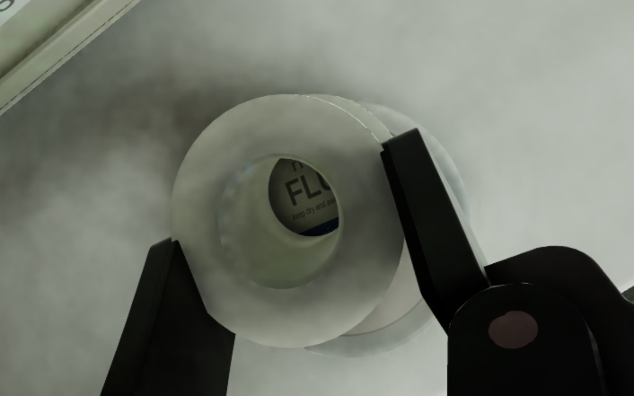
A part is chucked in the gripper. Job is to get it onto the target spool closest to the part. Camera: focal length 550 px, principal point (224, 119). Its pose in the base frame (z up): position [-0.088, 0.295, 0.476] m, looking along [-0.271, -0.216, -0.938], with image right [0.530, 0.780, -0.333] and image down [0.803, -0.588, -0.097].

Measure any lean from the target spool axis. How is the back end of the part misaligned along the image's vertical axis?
Tilted down
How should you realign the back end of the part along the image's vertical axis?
Tilt it up
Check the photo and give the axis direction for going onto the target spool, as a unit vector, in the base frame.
[0.00, 0.00, -1.00]
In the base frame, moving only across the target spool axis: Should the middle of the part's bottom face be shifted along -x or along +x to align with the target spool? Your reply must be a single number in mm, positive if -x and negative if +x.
-9.9
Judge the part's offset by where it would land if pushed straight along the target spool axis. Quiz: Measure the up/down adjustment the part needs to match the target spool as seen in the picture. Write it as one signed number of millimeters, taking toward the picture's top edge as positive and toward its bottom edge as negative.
-8.3 mm
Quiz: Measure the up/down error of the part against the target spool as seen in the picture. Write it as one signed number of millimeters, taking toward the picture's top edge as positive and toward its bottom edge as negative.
+8.3 mm
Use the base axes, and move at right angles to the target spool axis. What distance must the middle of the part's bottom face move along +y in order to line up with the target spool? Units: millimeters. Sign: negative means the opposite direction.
-0.1
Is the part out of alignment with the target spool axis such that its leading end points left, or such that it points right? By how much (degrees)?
Right, 1°
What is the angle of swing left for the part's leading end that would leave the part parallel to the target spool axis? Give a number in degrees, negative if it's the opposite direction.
+1
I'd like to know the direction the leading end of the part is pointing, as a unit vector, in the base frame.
[-0.08, 0.08, -0.99]
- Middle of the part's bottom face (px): (311, 190)
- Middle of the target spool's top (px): (338, 225)
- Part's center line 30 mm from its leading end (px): (276, 213)
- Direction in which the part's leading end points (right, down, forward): [0.35, -0.02, 0.94]
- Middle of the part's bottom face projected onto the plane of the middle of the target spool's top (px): (314, 189)
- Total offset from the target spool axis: 9.9 mm
